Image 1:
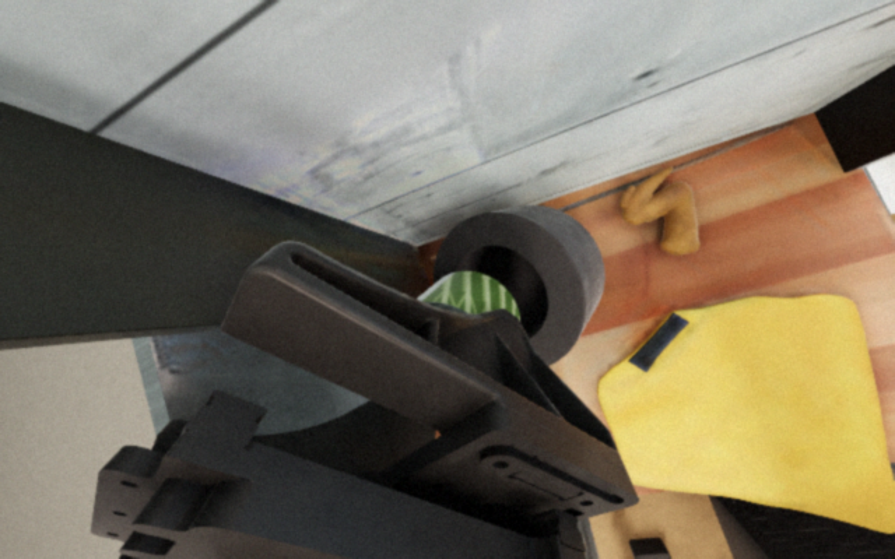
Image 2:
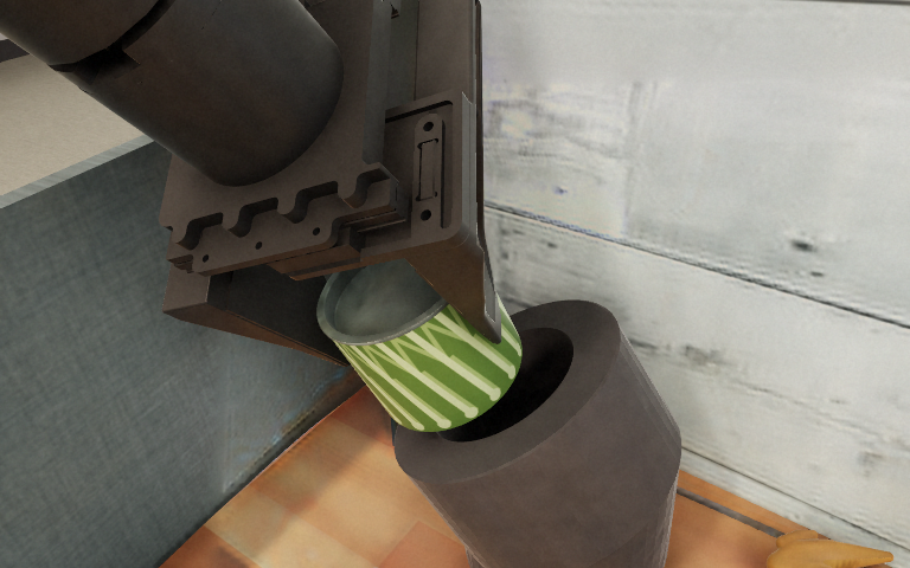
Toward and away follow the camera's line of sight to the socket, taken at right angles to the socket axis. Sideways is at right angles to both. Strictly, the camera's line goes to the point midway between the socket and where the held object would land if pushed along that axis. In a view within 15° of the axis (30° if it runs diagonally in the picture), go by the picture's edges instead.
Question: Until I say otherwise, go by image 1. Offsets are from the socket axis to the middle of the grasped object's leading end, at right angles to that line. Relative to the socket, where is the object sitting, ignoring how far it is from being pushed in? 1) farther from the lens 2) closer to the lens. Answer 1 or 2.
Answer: 1

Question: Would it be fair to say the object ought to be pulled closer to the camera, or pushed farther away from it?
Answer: pulled

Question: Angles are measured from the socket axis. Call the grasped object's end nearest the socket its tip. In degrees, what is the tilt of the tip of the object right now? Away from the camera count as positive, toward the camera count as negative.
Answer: +13°

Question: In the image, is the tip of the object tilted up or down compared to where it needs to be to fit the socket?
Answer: up

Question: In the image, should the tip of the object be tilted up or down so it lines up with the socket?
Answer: down

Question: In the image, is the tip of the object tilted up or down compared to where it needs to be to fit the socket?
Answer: up

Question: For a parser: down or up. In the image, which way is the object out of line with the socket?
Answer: down
